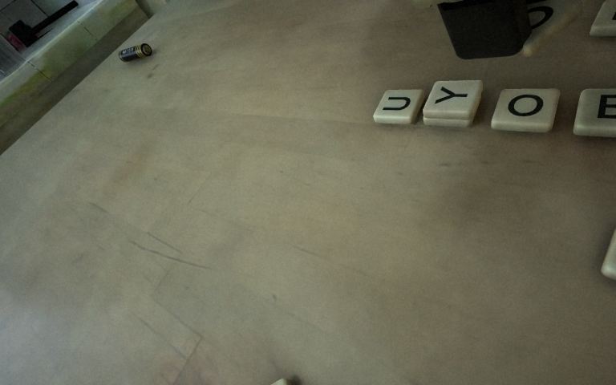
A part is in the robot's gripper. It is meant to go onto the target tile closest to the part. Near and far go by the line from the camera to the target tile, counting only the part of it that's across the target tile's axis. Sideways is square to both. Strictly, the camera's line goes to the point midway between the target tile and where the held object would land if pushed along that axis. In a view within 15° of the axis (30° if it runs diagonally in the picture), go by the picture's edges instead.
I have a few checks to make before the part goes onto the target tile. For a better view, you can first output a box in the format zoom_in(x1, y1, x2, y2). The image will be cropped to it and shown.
zoom_in(436, 0, 616, 180)
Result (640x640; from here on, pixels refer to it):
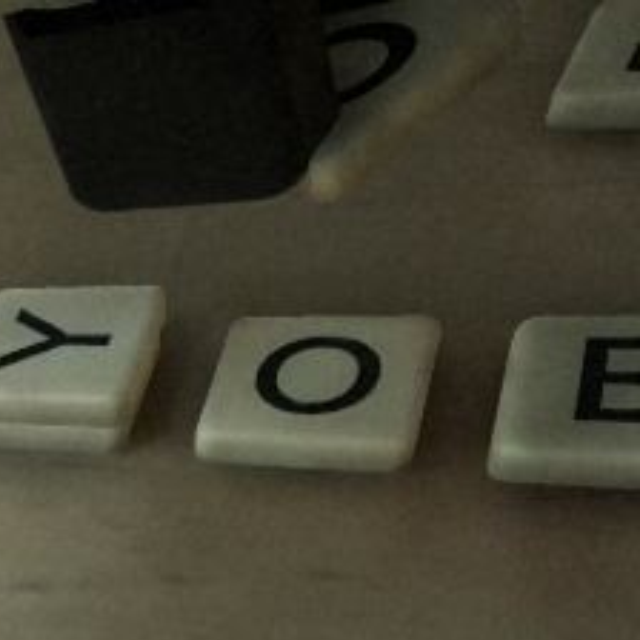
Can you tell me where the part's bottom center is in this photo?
(340,112)
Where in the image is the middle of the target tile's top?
(317,373)
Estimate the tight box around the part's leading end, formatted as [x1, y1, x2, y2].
[177, 27, 538, 207]
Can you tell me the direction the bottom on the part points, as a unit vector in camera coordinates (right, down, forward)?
[0.62, 0.54, 0.56]
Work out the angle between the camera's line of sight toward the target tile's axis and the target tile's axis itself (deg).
48°
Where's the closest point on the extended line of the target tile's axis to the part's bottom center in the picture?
(349,154)
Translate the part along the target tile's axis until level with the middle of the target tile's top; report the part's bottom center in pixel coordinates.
(311,331)
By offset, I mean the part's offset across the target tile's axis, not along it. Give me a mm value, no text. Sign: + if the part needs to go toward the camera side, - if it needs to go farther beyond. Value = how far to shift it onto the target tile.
6.5
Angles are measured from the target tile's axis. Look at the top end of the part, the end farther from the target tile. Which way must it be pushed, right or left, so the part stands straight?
Right
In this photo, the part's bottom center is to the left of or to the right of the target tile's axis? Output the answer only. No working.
left
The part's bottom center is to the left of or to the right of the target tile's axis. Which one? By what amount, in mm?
left, 1.1 mm
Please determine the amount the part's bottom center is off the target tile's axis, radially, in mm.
6.6 mm
